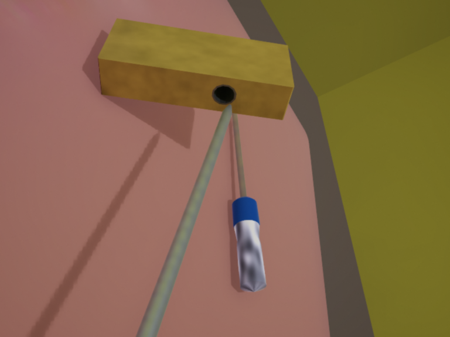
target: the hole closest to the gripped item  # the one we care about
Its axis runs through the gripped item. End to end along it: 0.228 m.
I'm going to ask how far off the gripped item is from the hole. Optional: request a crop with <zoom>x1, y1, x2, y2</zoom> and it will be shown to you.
<zoom>180, 60, 280, 160</zoom>
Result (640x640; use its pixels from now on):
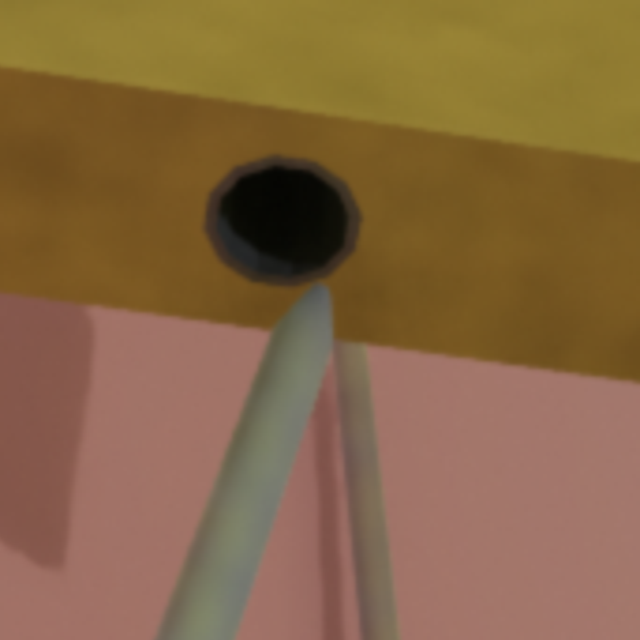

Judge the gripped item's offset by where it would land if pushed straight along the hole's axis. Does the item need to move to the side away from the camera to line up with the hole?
No

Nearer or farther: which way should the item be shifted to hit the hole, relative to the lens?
Nearer

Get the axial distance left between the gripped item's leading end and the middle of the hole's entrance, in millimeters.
3.9 mm

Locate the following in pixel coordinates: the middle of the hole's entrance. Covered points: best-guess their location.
[282, 222]

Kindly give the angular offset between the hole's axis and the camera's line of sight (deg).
36°

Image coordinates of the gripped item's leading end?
[318, 294]

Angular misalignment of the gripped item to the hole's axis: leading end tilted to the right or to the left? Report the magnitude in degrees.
Right, 8°

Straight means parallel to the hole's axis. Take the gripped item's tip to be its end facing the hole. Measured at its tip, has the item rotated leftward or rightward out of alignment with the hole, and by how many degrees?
Rightward, 8°

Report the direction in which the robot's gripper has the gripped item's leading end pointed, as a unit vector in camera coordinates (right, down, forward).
[0.17, -0.57, 0.81]

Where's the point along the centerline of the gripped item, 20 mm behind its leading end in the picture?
[267, 436]

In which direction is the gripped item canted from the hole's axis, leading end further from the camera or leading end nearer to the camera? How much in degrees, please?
Further, 11°
